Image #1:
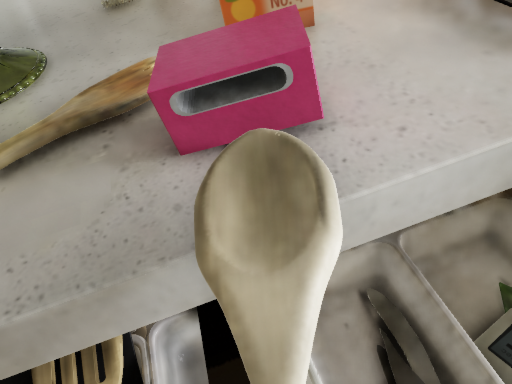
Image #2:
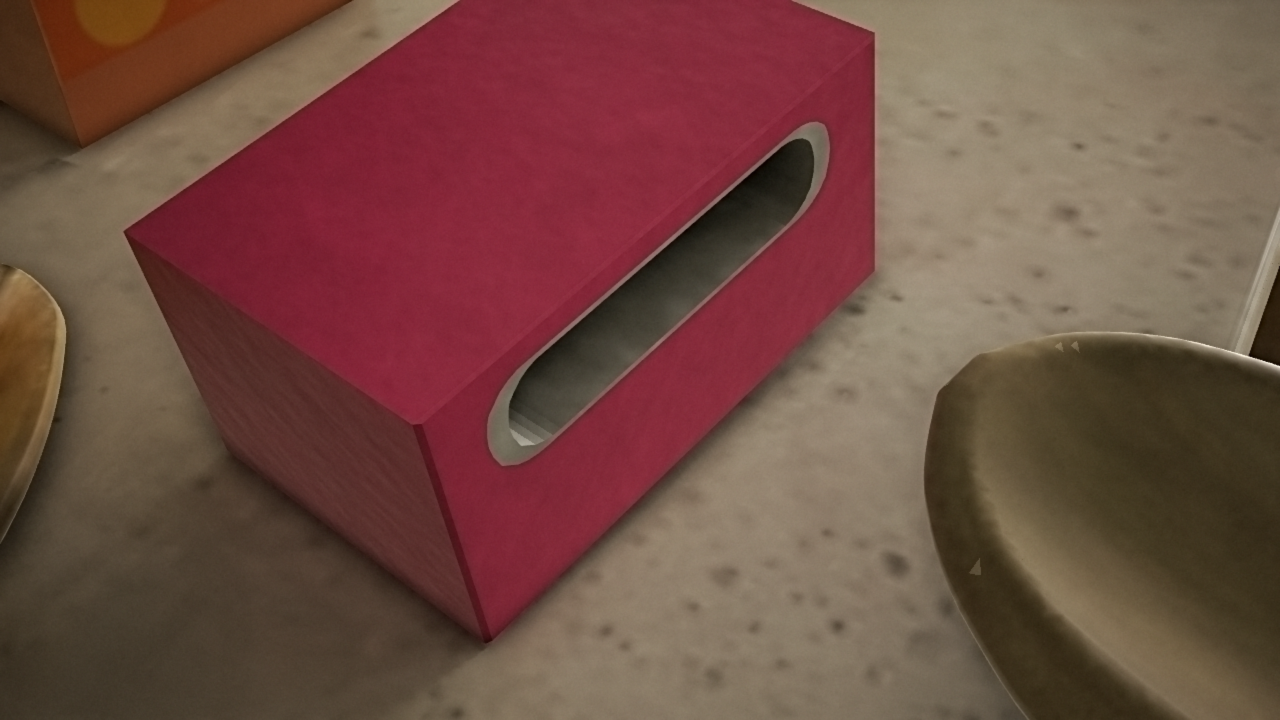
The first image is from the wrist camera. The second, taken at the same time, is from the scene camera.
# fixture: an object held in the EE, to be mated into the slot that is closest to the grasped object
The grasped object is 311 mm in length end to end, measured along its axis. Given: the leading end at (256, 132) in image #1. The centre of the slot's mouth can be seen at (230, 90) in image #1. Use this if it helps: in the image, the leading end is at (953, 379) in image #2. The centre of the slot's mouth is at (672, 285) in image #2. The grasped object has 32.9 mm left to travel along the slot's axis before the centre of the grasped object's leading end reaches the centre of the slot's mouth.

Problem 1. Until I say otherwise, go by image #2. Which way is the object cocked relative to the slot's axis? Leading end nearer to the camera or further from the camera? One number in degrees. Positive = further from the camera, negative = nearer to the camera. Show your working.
If it were straight, the object would be seen about 70° from end-on
It's seen about 77° from end-on
Its tail end leans 77 - 70 = 7° further from the camera, so its leading end points nearer to the camera
=> -7
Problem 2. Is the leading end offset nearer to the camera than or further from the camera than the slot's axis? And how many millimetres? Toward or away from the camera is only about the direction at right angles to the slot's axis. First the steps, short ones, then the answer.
Image #2: leading end at (953, 379), slot at (672, 285)
Image #1: leading end at (256, 132), slot at (230, 90)
Let g be the gap along the axis, d the offset away from image #2's camera, and s the offset downward in image #2
s ≈ -5.3 mm
In image #2 it looks 32.8 mm out along the axis: 0.86 g + 0.52 d + 0.01 s = 32.8
In image #1 it looks 10.6 mm across the axis (right is positive): 0.8 d - 0.59 s = 10.6
Solving: g = 32.6 mm, d = 9.3 mm
=> 9.3 mm further
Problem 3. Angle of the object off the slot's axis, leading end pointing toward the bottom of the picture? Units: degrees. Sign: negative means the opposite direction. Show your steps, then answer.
Leading end at (953, 379)
30 mm back along its center line: (1181, 544)
If it were straight, that would be at (1201, 505)
The difference has a component of 43.1 px toward the bottom of the picture
At about 9.65 px/mm, that's 43.1 / 9.65 = 4.5 mm
Its tail end leans asin(4.5 / 30) = 9° that way, so its leading end points toward the top of the picture
=> -9
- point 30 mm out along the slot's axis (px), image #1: (231, 126)
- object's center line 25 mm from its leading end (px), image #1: (261, 179)
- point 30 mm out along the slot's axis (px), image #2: (881, 396)
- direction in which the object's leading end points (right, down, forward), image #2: [-0.72, -0.57, 0.38]
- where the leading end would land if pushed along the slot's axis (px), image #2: (727, 264)
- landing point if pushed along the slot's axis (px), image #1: (252, 92)
